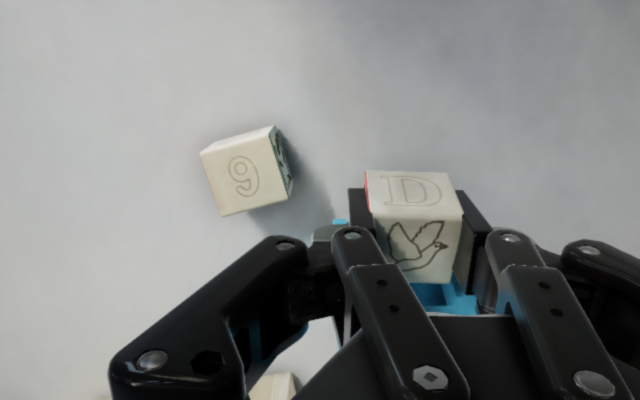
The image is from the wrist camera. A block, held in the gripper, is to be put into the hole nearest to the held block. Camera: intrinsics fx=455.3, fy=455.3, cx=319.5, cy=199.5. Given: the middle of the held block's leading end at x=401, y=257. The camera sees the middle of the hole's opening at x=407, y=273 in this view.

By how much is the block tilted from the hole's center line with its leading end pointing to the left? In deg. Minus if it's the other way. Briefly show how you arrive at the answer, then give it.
Leading end at x=401, y=257
20 mm back along its center line: x=407, y=214
If it were straight, that would be at x=406, y=218
The difference has a component of 1.2 px to the right
At about 2.89 px/mm, that's 1.2 / 2.89 = 0.4 mm
Its rear end leans asin(0.4 / 20) = 1° that way, so its leading end points to the left
Answer: 1
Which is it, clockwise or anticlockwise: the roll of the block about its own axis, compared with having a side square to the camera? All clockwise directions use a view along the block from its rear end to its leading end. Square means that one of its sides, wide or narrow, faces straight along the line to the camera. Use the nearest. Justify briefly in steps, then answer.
Across its leading end, its midline runs from x=360, y=256 to x=442, y=259
Square to the camera, that would run from x=361, y=250 to x=442, y=264
So it's rolled about 12° anticlockwise
Answer: anticlockwise
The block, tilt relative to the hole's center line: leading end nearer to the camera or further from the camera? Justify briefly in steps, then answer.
Leading end at x=401, y=257
20 mm back along its center line: x=407, y=214
If it were straight, that would be at x=406, y=218
The difference has a component of 5.4 px further from the camera
At about 1.9 px/mm, that's 5.4 / 1.9 = 2.8 mm
Its rear end leans asin(2.8 / 20) = 8° that way, so its leading end points nearer to the camera
Answer: nearer
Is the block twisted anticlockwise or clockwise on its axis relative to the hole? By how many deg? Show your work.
Across its leading end, its midline runs from x=360, y=256 to x=442, y=259
Matched to the hole, that would run from x=360, y=257 to x=441, y=257
So it's rolled about 3° clockwise
Answer: 3° clockwise
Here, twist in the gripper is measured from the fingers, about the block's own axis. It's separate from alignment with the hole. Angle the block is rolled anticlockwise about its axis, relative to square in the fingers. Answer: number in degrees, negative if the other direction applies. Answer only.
-1
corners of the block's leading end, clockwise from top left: x=359, y=232, x=435, y=235, x=450, y=286, x=362, y=283
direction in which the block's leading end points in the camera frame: [-0.02, 0.84, 0.54]
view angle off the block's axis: 51°
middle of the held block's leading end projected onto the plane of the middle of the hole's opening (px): x=399, y=272
